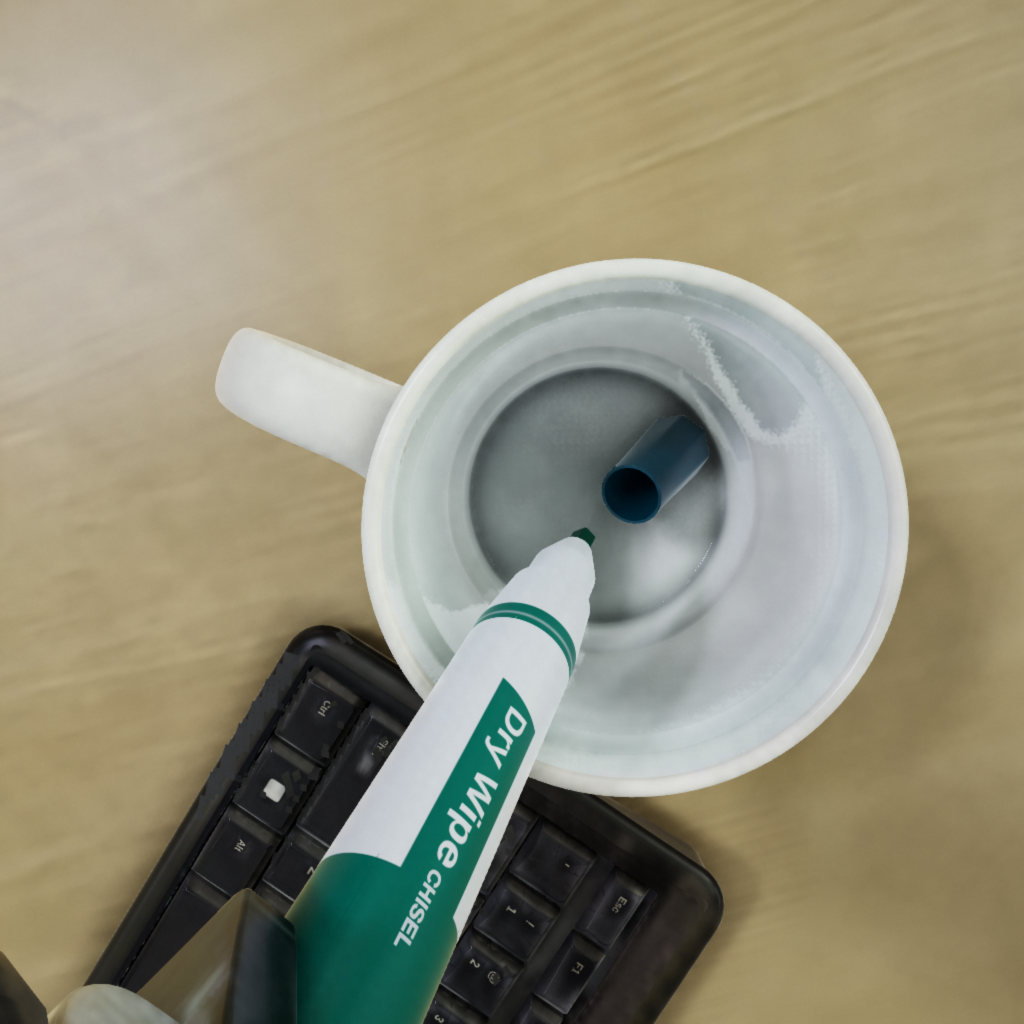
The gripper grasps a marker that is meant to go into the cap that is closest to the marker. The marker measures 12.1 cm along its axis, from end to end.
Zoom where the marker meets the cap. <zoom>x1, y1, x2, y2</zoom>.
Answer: <zoom>450, 390, 710, 650</zoom>
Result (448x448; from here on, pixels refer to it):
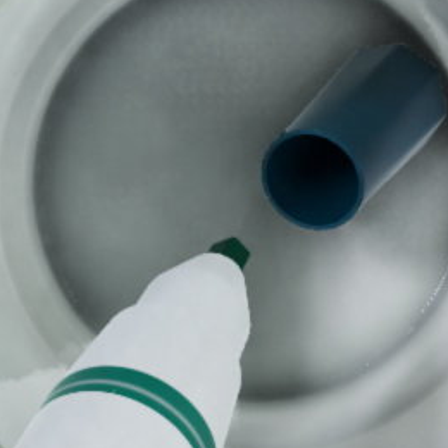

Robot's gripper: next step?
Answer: Swing the marker's rear end 7° left and 5° up in the image, pivoting on its leading end. Shift the marker 3.1 mm down in the image. Then push it straight in.
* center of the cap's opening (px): x=311, y=180
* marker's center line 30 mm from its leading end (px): x=147, y=398
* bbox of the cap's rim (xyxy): [266, 134, 358, 225]
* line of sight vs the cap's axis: 30°
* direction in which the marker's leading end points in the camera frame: [0.34, -0.48, 0.81]
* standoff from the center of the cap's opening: 29.0 mm
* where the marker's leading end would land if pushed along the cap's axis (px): x=315, y=159
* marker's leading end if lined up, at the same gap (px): x=226, y=270
